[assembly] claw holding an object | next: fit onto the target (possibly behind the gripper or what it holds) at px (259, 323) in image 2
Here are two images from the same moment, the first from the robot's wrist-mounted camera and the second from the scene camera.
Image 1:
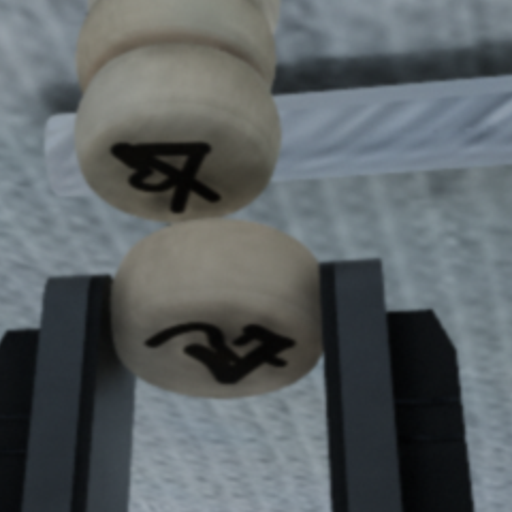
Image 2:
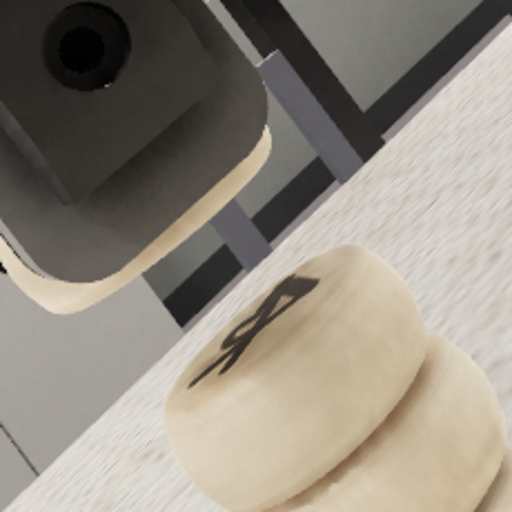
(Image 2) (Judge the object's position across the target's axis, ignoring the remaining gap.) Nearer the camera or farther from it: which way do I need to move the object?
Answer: Farther from it.
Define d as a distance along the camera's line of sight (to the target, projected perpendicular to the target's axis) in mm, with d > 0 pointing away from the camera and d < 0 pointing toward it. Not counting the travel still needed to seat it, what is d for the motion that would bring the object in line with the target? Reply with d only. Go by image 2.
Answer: 5.8
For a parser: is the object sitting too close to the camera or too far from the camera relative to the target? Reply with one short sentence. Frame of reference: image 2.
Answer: It is too close to the camera.
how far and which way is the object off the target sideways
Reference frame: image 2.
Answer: 1.4 mm left
